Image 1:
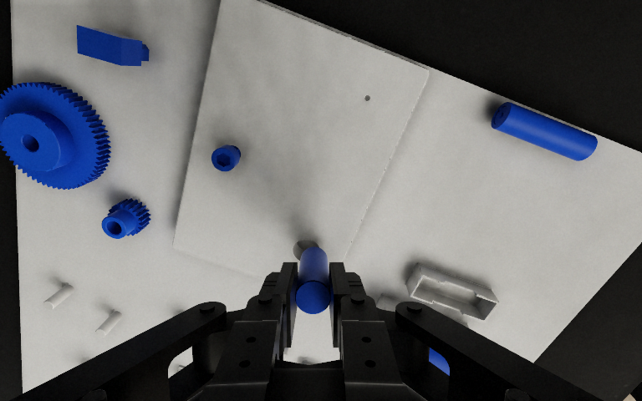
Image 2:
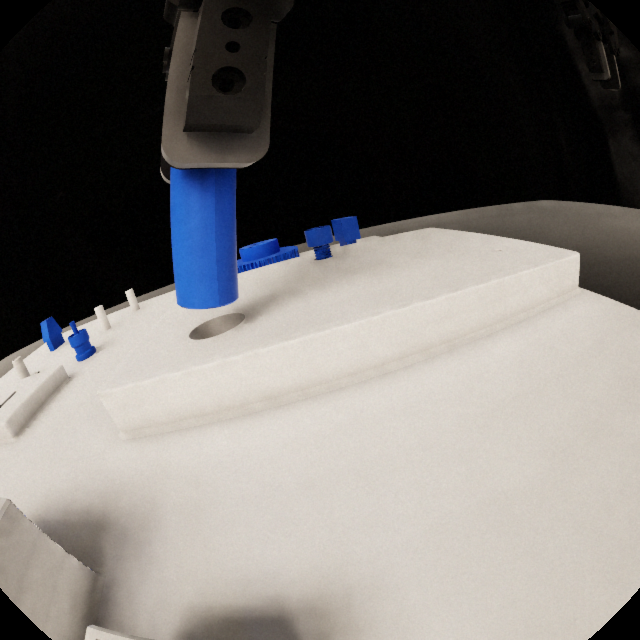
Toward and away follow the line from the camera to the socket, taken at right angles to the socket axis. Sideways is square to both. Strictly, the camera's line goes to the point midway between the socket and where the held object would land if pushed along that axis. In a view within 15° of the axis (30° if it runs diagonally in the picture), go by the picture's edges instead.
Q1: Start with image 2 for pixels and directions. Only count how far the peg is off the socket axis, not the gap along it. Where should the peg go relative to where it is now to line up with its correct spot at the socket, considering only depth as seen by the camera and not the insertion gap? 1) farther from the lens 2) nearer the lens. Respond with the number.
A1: 1
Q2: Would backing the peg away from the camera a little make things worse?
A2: No
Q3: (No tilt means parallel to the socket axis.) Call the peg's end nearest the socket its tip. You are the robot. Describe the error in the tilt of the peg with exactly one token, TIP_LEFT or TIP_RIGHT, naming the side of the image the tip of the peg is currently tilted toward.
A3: TIP_LEFT
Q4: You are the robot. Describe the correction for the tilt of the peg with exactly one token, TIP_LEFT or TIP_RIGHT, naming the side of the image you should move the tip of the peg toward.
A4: TIP_RIGHT
